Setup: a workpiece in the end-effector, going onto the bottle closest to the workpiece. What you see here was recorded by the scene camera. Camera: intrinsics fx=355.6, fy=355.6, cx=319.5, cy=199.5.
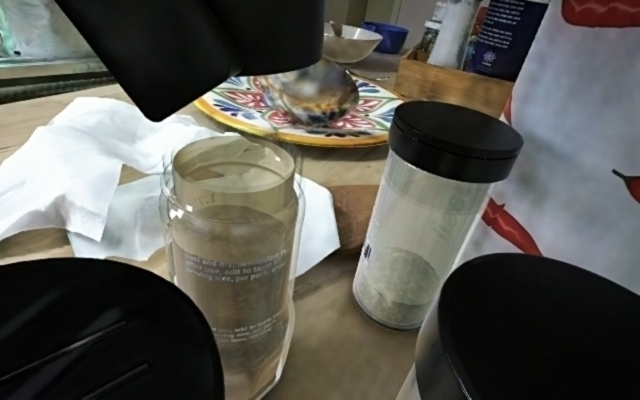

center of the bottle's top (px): [236, 154]
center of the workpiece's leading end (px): [237, 54]
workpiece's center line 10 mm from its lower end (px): [232, 6]
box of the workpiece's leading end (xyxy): [144, 38, 322, 77]
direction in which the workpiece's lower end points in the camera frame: [-0.03, 0.83, 0.56]
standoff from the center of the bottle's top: 26 mm
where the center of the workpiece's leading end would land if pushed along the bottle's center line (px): [236, 151]

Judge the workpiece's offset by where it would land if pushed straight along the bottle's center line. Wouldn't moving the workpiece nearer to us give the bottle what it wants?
Yes

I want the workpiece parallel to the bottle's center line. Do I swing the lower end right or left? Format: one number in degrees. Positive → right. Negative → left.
-6

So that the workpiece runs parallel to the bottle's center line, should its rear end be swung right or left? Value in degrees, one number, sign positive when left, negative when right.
-6
